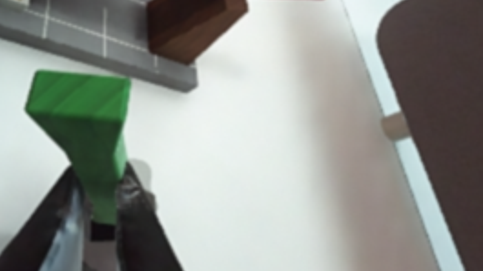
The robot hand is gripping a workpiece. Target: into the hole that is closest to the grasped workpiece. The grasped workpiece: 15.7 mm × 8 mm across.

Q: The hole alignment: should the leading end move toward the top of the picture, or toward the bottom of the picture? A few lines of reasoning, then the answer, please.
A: Leading end at (118, 211), hole at (113, 223)
Gap along the axis ≈ 5.1 mm
Pushed straight in, it lands at (119, 214)
Its miss has a component of 8.6 px toward the top of the picture
Scale that way ≈ 3.44 px/mm
Offset = 8.6 / 3.44 = 2.5 mm
Answer: Down

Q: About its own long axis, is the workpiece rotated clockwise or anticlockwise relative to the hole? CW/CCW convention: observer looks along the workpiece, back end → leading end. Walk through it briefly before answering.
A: Across its leading end, its midline runs from (93, 208) to (143, 214)
Matched to the hole, that would run from (93, 212) to (144, 210)
So it's rolled about 8° clockwise
Answer: Clockwise

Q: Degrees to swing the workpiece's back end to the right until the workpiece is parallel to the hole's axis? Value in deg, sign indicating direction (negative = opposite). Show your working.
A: Leading end at (118, 211)
50 mm back along its center line: (101, 162)
If it were straight, that would be at (102, 169)
The difference has a component of 1.0 px to the left
At about 4.61 px/mm, that's 1.0 / 4.61 = 0.2 mm
Its back end leans asin(0.2 / 50) = 0° that way
Answer: 0

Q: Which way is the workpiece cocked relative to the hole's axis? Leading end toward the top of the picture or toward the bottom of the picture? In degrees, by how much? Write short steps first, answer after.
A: Leading end at (118, 211)
50 mm back along its center line: (101, 162)
If it were straight, that would be at (102, 169)
The difference has a component of 6.3 px toward the top of the picture
At about 4.74 px/mm, that's 6.3 / 4.74 = 1.3 mm
Its back end leans asin(1.3 / 50) = 1° that way, so its leading end points toward the bottom of the picture
Answer: Down, 1°

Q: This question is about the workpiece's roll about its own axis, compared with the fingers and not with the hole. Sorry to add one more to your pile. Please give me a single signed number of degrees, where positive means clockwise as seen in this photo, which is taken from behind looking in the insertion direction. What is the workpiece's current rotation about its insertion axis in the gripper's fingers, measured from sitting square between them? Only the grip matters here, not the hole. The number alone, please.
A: 8

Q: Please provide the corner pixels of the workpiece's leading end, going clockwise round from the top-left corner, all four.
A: (96, 195), (145, 200), (142, 228), (91, 222)
